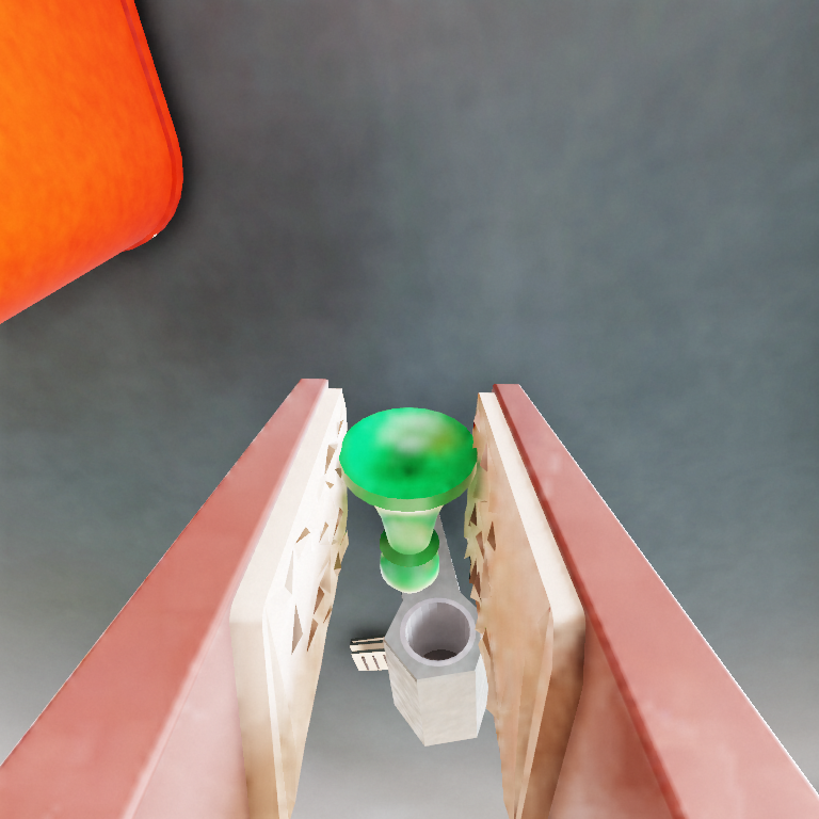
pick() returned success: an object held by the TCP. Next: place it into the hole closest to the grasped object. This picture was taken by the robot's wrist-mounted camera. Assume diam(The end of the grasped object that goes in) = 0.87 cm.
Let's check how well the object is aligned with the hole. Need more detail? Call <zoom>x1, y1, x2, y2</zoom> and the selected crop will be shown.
<zoom>210, 349, 680, 819</zoom>
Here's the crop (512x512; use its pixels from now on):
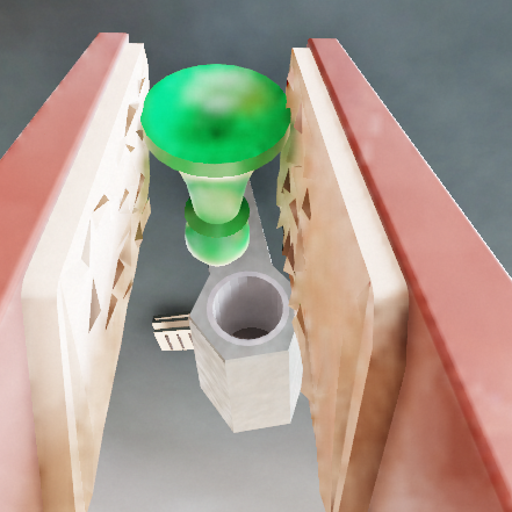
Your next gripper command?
Tilt the object's back end 4 degrees to the left and 4 degrees further from the camera, pivoting on its leading end. Move the object 3.8 mm to the right and 6.5 mm further from the camera. Then push it straight in.
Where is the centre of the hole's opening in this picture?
(247, 306)
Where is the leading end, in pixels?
(217, 251)
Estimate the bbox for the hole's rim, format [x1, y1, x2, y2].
[212, 276, 283, 339]
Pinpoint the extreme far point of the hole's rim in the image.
(244, 276)
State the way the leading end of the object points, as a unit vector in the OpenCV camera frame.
[0.01, 0.80, 0.59]
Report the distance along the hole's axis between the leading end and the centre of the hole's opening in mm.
22.8 mm
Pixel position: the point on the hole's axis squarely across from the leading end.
(240, 213)
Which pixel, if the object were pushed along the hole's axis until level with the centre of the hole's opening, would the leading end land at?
(228, 344)
